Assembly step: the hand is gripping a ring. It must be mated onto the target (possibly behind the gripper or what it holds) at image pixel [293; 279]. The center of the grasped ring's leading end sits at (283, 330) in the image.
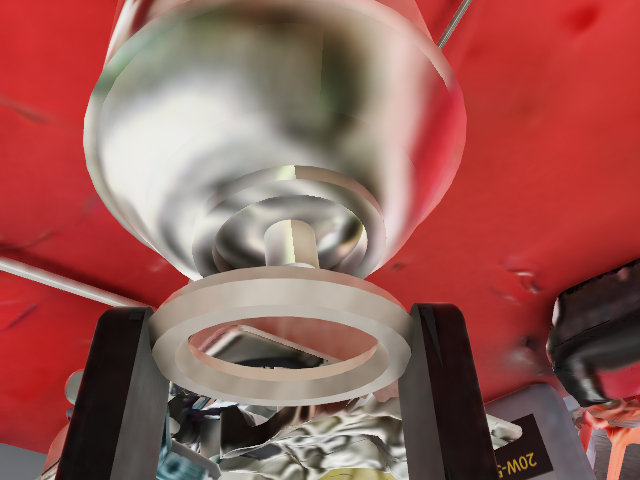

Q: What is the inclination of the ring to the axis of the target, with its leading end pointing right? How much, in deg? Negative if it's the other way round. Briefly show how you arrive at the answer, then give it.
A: Leading end at (283, 330)
10 mm back along its center line: (282, 393)
If it were straight, that would be at (289, 389)
The difference has a component of 6.9 px left
At about 6.95 px/mm, that's 6.9 / 6.95 = 1.0 mm
Its back end leans asin(1.0 / 10) = 6° that way, so its leading end points right
So: +6

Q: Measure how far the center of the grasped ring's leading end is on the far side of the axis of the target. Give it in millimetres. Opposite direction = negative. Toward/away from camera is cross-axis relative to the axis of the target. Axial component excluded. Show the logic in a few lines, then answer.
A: Leading end at (283, 330), target at (293, 279)
Gap along the axis ≈ 3.5 mm
Pushed straight on, it lands at (282, 311)
Its miss has a component of 30.4 px away from the camera
Scale that way ≈ 3.85 px/mm
Offset = 30.4 / 3.85 = 7.9 mm
So: +7.9

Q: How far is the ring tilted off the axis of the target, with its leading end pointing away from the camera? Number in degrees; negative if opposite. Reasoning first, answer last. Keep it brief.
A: If it were straight, the ring would be seen about 57° from end-on
It's seen about 65° from end-on
Its back end leans 65 - 57 = 8° away from the camera, so its leading end points toward the camera
So: -8

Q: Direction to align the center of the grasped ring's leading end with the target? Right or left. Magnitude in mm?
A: 2.3 mm right
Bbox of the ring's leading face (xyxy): [151, 262, 413, 377]
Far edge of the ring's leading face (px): (290, 377)
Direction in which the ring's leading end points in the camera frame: [-0.02, -0.83, 0.56]
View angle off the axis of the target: 52°
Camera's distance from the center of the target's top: 8.9 cm
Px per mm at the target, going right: 6.7
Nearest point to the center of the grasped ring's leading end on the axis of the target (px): (296, 299)
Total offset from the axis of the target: 8.2 mm
